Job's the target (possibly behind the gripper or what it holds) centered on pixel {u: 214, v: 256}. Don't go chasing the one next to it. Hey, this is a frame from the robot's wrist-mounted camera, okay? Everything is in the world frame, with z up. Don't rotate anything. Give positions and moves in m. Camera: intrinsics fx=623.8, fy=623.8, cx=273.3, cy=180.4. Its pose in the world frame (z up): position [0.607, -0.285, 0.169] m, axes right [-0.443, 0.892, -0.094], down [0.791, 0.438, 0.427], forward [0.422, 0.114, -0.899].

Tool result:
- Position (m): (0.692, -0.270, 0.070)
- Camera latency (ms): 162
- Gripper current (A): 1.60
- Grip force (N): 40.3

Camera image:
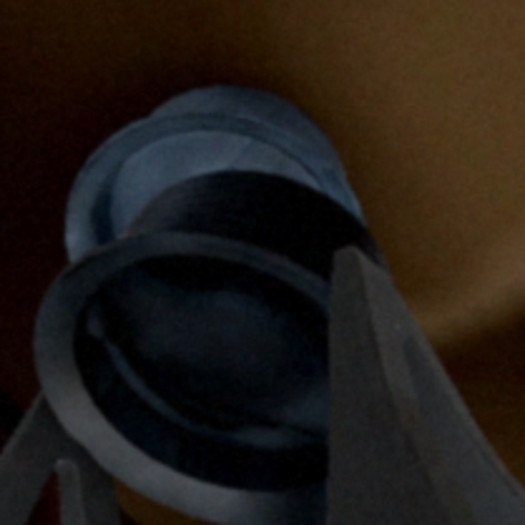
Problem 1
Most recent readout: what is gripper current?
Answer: 1.60 A
